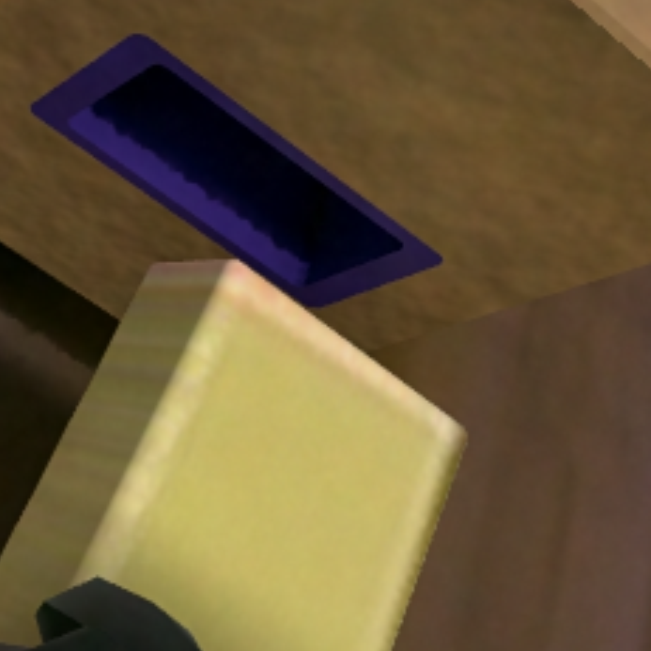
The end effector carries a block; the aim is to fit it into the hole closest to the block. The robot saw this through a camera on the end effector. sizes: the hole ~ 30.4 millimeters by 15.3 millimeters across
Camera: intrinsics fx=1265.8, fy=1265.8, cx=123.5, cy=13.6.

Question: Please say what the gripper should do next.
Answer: Swing the block's back end 9° right and 13° toward the camera, pivoting on its leading end. Shift the block 10.5 mm left and 6.5 mm toward the camera. Then slide it straight in.
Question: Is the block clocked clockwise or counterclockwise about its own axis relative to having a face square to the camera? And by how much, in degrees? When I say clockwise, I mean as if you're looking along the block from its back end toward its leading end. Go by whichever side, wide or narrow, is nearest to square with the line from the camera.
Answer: clockwise, 33°
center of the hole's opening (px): (234, 184)
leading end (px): (310, 343)
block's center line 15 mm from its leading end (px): (241, 499)
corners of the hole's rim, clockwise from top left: (63, 122), (158, 60), (408, 246), (298, 288)
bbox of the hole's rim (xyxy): [63, 60, 408, 288]
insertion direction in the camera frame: [0.30, -0.71, 0.64]
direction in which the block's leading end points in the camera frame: [0.45, -0.78, 0.43]
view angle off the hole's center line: 56°
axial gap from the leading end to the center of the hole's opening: 10.0 mm
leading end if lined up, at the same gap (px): (206, 274)
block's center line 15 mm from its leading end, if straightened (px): (272, 501)
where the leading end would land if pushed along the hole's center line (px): (331, 252)
